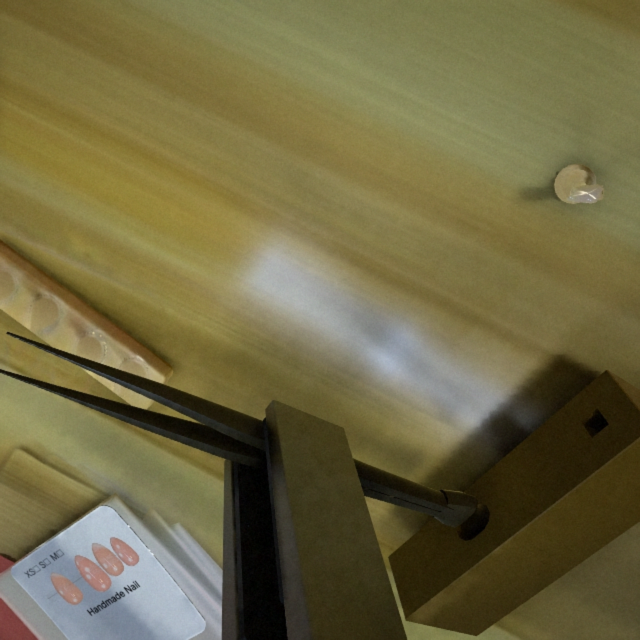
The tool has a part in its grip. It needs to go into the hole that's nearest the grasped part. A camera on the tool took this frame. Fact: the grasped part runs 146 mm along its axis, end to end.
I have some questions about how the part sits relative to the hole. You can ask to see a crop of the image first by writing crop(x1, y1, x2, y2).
crop(370, 420, 560, 610)
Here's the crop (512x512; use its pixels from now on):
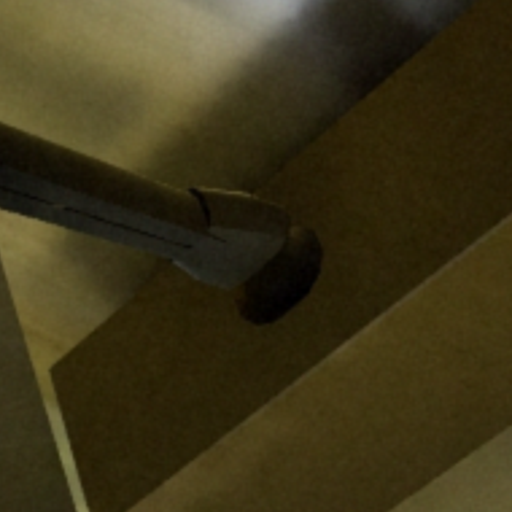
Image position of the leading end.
(260, 250)
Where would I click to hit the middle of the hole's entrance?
(278, 276)
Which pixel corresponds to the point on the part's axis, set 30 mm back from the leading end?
(74, 185)
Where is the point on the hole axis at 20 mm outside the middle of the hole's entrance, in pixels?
(163, 236)
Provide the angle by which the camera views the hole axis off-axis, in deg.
43°
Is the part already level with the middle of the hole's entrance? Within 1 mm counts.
no
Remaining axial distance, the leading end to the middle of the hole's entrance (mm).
7 mm
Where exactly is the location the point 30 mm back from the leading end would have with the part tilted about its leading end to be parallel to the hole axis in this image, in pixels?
(78, 185)
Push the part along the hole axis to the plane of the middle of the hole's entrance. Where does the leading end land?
(298, 263)
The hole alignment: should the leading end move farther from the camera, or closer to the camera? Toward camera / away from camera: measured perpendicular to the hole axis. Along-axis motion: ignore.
farther
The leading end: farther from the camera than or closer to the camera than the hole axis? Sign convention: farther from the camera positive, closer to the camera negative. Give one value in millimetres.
-3
